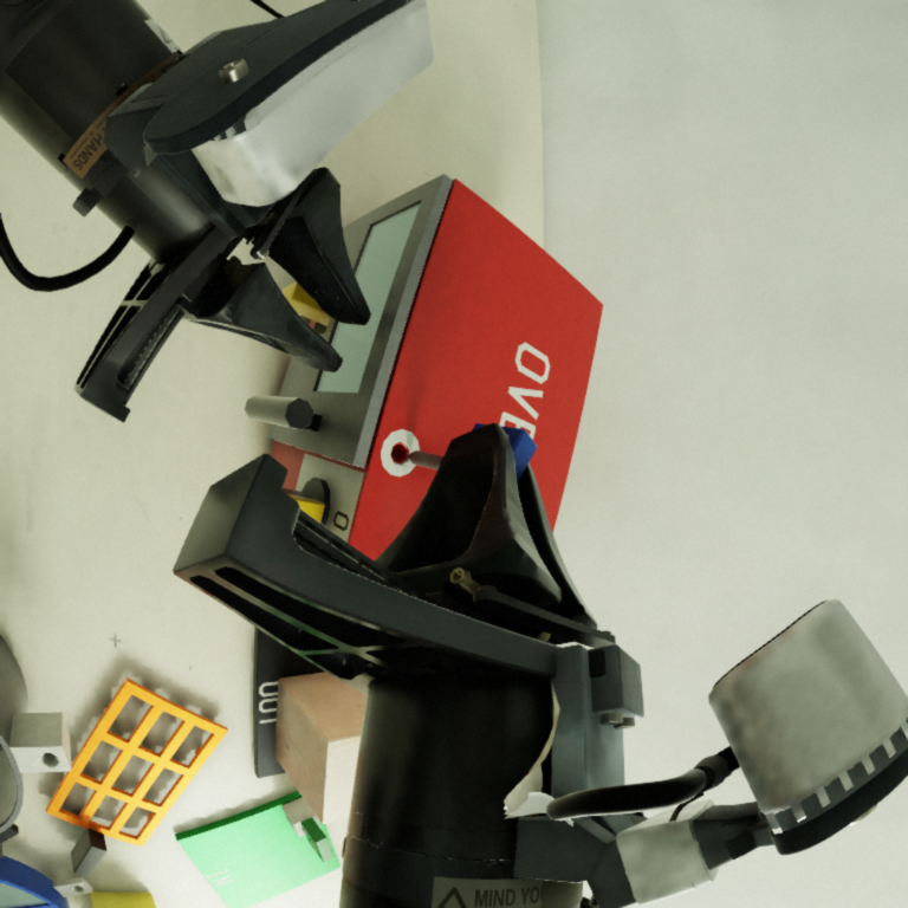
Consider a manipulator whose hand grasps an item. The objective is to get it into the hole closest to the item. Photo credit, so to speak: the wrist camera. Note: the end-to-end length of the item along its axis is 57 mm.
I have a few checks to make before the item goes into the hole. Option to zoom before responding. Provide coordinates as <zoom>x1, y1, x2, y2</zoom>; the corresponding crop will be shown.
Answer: <zoom>350, 390, 470, 510</zoom>
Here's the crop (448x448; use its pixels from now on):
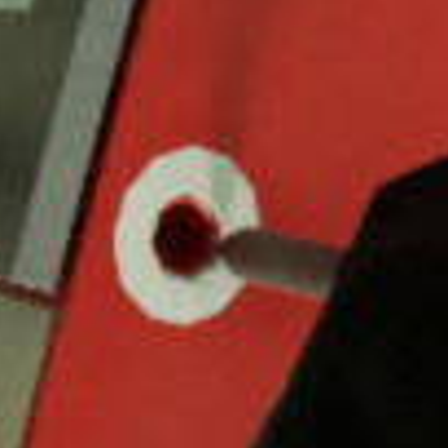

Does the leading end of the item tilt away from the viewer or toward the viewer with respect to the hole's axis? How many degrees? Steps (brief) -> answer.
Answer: Leading end at (221, 247)
10 mm back along its center line: (274, 259)
If it were straight, that would be at (274, 259)
The difference has a component of 0.1 px away from the viewer
At about 7.02 px/mm, that's 0.1 / 7.02 = 0.0 mm
Its back end leans asin(0.0 / 10) = 0° that way
Answer: 0 degrees

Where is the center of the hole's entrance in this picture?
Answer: (189, 236)

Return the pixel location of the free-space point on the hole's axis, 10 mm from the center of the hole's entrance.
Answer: (240, 247)

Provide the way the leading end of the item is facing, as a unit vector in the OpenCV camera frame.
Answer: [-0.66, -0.13, 0.74]

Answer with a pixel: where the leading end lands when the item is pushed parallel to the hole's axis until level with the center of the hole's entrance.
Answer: (212, 244)

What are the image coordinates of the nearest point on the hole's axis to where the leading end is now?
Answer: (198, 238)
